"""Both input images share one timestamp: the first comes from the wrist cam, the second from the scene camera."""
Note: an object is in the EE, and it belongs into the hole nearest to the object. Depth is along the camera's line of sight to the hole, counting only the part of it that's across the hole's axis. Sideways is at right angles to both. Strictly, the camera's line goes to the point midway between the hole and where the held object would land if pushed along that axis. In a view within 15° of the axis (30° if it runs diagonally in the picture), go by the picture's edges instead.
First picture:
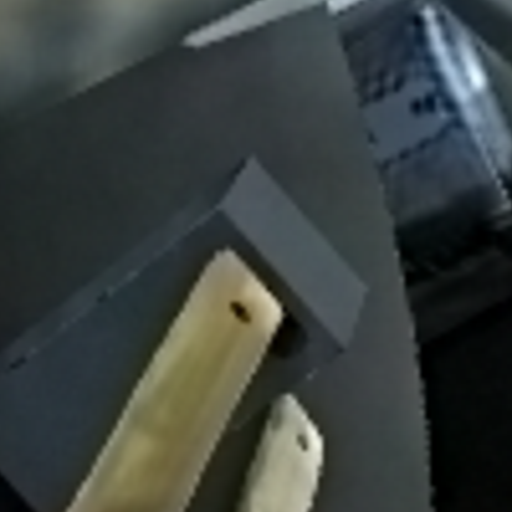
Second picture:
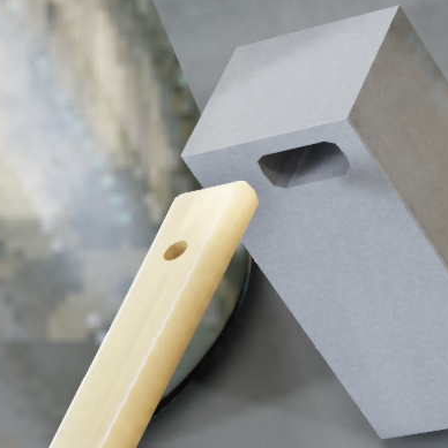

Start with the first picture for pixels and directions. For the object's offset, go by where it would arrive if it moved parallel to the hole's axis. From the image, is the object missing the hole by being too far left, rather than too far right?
Yes
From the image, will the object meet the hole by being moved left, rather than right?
No
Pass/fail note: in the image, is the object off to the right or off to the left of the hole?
Off to the left
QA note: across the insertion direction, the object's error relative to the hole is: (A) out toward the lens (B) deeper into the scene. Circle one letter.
A
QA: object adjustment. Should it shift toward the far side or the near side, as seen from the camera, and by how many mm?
Far side, 11 mm
